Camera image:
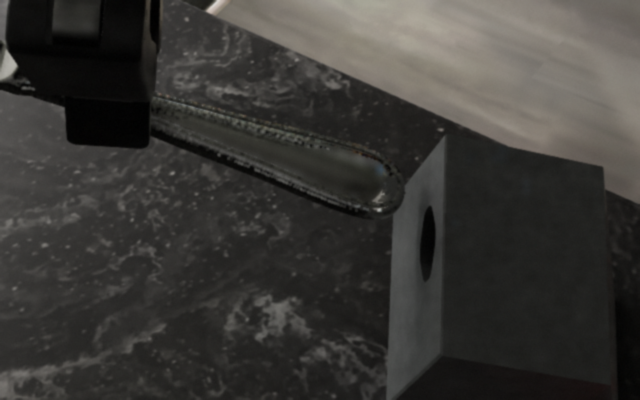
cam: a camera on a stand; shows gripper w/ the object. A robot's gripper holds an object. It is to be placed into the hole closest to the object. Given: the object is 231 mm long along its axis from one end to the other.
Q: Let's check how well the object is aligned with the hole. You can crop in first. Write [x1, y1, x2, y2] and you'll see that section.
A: [100, 30, 470, 400]
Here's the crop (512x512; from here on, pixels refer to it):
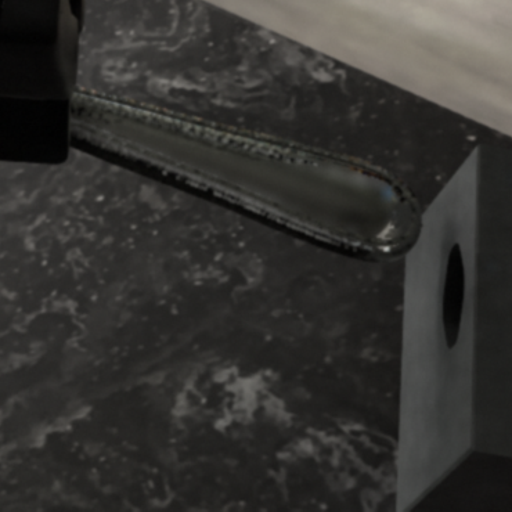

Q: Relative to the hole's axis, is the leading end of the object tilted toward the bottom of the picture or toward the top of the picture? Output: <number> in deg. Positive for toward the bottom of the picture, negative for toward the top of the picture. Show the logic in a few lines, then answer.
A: Leading end at (419, 228)
50 mm back along its center line: (193, 155)
If it were straight, that would be at (183, 181)
The difference has a component of 26.9 px toward the top of the picture
At about 5.05 px/mm, that's 26.9 / 5.05 = 5.3 mm
Its back end leans asin(5.3 / 50) = 6° that way, so its leading end points toward the bottom of the picture
Answer: +6

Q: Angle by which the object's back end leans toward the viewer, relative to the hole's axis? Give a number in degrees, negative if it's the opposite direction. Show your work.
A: If it were straight, the object would be seen about 73° from end-on
It's seen about 69° from end-on
Its back end leans 73 - 69 = 4° toward the viewer, so its leading end points away from the viewer
Answer: +4

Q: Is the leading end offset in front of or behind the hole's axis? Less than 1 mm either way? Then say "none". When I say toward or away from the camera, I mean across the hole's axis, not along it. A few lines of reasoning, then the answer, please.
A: Leading end at (419, 228), hole at (453, 295)
Gap along the axis ≈ 6.4 mm
Pushed straight in, it lands at (448, 234)
Its miss has a component of 16.9 px away from the viewer
Scale that way ≈ 1.53 px/mm
Offset = 16.9 / 1.53 = 11.0 mm
Answer: Behind
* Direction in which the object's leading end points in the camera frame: [0.91, 0.29, 0.31]
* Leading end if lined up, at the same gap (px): (423, 289)
